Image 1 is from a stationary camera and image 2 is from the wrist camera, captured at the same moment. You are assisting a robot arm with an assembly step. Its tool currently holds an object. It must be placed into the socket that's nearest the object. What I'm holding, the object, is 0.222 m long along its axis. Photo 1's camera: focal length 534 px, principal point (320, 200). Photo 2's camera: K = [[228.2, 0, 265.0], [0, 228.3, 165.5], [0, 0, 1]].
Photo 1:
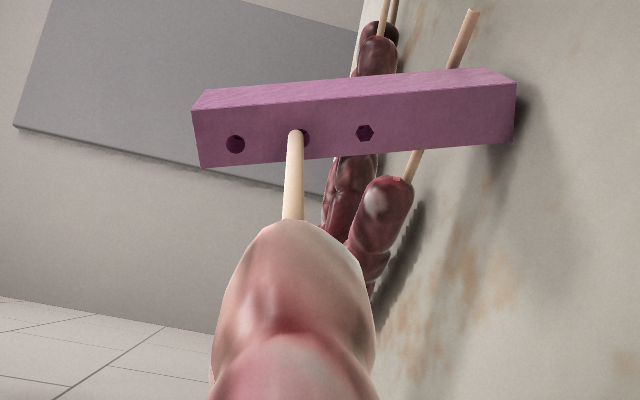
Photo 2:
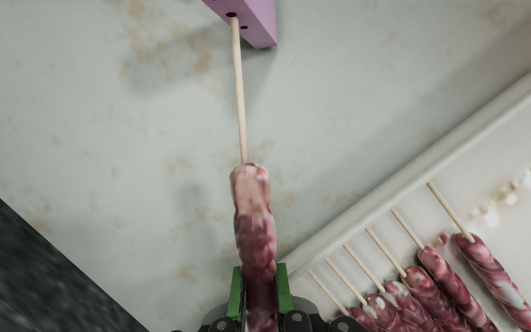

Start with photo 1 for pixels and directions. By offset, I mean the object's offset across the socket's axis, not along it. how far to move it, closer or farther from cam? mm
farther, 1.4 mm
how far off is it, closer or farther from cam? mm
closer, 1.4 mm
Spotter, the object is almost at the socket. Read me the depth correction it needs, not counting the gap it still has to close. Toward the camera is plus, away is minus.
-1.4 mm
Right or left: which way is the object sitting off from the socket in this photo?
left
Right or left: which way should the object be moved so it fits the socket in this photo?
right
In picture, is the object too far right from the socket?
No
